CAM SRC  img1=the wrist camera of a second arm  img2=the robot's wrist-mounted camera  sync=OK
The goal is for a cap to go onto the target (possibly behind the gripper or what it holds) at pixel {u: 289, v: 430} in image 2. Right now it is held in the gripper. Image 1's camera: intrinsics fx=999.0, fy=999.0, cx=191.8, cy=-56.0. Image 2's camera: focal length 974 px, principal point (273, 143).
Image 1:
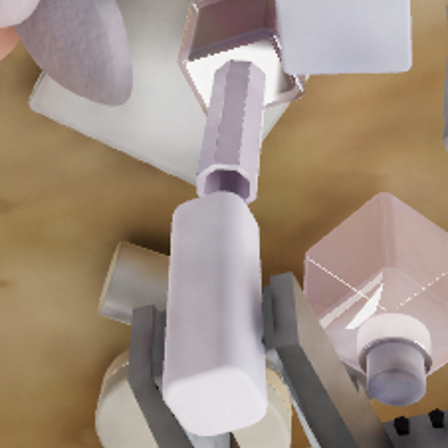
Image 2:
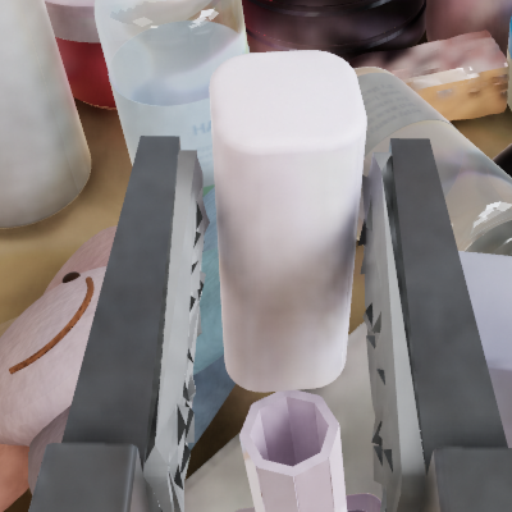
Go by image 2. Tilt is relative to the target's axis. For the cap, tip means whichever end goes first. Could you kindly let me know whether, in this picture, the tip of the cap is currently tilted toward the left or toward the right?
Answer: The tip is tilted toward the left.

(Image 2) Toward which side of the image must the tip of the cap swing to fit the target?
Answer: Right

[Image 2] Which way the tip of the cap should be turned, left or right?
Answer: It should be turned to the right.

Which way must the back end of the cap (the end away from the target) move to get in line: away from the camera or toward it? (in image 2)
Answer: Away from the camera

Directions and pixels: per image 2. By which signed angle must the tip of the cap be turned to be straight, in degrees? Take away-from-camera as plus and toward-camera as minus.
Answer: -2°

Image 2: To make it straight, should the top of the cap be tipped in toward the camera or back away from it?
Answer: It should be tipped 2 degrees back away from the camera.

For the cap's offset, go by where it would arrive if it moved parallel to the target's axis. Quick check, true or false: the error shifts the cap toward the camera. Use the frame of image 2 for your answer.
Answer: False

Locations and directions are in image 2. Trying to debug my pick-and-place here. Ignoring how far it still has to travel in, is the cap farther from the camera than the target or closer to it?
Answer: Farther

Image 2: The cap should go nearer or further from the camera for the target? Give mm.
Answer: Nearer, 4.1 mm.

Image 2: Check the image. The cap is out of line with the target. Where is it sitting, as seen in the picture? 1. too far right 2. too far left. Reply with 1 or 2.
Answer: 1
